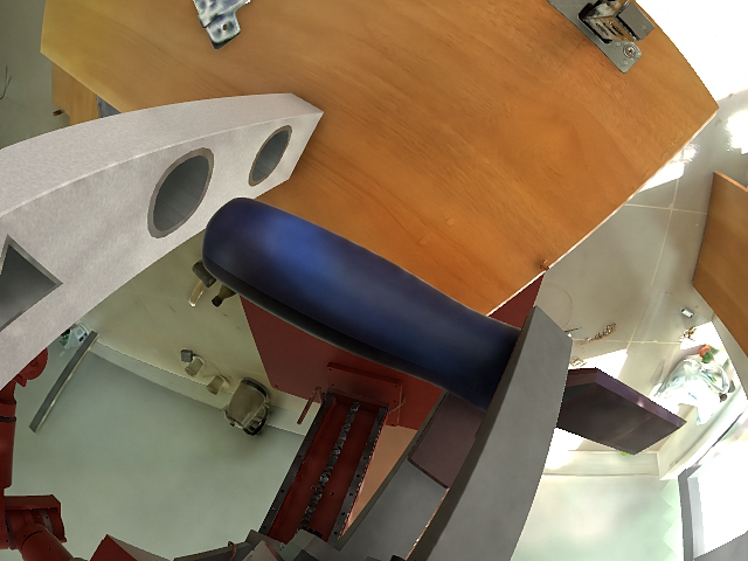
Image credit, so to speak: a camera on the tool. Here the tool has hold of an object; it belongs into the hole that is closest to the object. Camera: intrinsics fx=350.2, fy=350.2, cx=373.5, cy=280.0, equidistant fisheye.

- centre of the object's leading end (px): (212, 227)
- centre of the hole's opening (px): (181, 193)
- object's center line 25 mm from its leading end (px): (277, 260)
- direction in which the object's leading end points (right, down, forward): [-0.89, -0.44, -0.11]
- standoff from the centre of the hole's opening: 27 mm
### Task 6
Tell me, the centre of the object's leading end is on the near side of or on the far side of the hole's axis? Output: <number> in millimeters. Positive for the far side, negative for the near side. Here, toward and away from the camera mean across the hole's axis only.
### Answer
-18
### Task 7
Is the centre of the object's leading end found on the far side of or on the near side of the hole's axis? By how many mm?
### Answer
18 mm to the near side
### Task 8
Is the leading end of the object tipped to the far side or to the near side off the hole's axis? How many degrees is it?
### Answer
0.3° to the near side
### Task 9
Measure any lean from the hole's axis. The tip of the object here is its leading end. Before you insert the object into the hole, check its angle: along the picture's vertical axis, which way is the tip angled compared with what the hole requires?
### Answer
Down
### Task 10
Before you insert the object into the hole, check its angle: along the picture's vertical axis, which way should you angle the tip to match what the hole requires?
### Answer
Up
